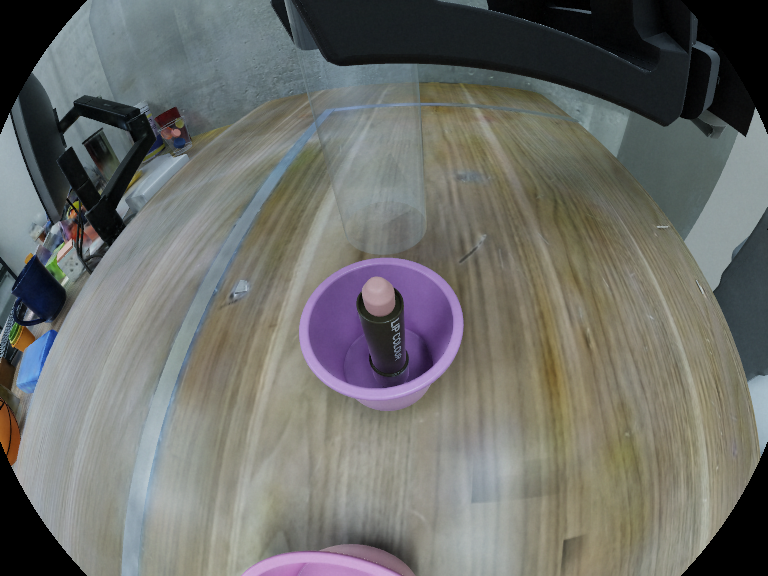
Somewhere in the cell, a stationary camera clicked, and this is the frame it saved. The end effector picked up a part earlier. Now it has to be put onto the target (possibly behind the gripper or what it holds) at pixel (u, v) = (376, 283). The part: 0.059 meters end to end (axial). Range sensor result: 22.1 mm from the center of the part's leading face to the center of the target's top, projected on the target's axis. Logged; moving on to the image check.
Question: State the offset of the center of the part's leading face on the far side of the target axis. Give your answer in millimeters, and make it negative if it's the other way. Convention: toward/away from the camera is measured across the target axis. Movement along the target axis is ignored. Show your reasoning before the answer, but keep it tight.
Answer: Lower end at [385, 225], target at [376, 283]
Gap along the axis ≈ 22.1 mm
Pushed straight on, it lands at [391, 284]
Its miss has a component of 2.9 px toward the camera
Scale that way ≈ 2.64 px/mm
Offset = 2.9 / 2.64 = 1.1 mm
Answer: -1.1
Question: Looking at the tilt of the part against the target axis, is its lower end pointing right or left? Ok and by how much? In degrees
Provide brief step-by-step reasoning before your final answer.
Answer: Lower end at [385, 225]
30 mm back along its center line: [363, 99]
If it were straight, that would be at [370, 98]
The difference has a component of 7.1 px left
At about 5.7 px/mm, that's 7.1 / 5.7 = 1.2 mm
Its top leans asin(1.2 / 30) = 2° that way, so its lower end points right
Answer: right, 2°
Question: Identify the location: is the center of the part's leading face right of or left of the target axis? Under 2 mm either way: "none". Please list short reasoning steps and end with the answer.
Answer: Lower end at [385, 225], target at [376, 283]
Gap along the axis ≈ 22.1 mm
Pushed straight on, it lands at [391, 284]
Its miss has a component of 14.9 px right
Scale that way ≈ 3.42 px/mm
Offset = 14.9 / 3.42 = 4.4 mm
Answer: right
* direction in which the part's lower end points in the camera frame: [0.13, 0.61, 0.78]
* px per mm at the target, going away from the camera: 2.6
